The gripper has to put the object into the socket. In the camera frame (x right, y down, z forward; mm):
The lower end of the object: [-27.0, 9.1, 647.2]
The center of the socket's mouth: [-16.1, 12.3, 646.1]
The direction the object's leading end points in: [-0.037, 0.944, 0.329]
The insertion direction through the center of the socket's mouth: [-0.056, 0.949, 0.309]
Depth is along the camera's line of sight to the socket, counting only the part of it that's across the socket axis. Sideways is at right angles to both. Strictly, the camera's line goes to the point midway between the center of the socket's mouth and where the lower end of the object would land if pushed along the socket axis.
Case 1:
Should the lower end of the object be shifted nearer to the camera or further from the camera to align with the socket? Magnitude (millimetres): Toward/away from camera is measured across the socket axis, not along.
nearer, 2.3 mm

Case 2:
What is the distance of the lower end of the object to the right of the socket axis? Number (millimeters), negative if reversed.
-11.0

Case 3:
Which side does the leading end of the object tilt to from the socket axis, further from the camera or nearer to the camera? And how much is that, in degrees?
further, 1 deg

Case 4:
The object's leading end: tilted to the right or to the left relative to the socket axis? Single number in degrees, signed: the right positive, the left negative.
+1
